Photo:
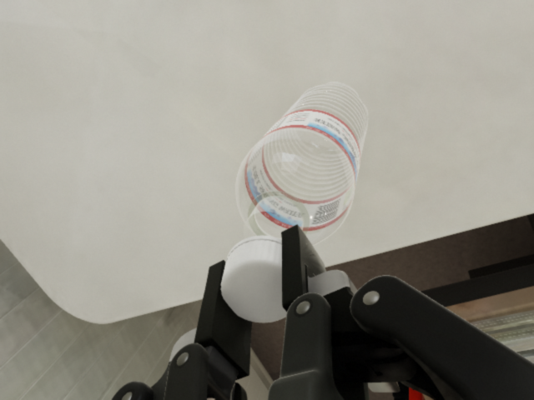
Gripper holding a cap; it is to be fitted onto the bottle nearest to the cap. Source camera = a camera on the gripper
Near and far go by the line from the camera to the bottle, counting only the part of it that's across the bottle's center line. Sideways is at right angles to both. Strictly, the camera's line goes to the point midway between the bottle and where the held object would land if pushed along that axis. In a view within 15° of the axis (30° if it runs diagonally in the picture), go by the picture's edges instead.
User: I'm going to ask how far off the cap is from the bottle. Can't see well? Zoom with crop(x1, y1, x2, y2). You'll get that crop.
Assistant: crop(190, 120, 410, 340)
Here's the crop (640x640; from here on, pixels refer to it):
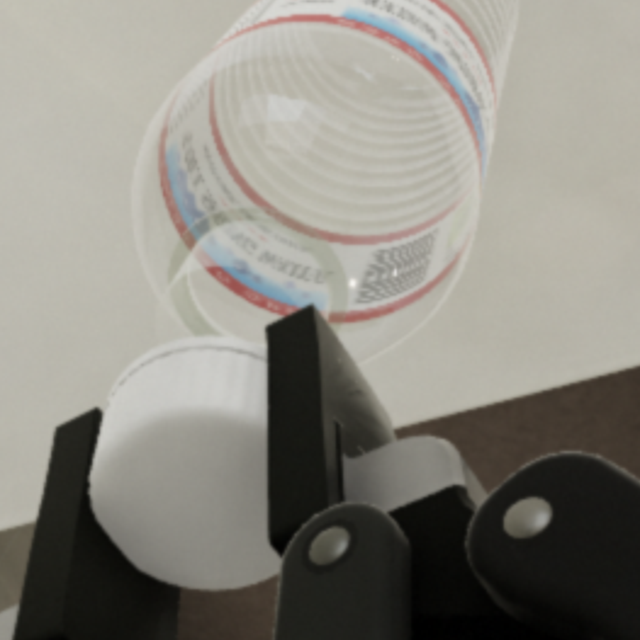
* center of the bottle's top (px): (255, 292)
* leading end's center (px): (213, 429)
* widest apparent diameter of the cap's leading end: 221 px
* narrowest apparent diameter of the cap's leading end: 179 px
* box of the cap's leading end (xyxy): [104, 336, 323, 515]
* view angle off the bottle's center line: 34.0 degrees
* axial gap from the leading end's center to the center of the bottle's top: 39.6 mm
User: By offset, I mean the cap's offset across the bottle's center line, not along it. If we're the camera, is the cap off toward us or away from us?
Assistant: toward us
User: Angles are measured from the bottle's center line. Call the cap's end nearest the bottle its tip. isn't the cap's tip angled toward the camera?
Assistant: no
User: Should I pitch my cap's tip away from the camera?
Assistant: No.
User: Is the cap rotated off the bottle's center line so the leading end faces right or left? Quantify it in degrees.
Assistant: left, 11.2 degrees
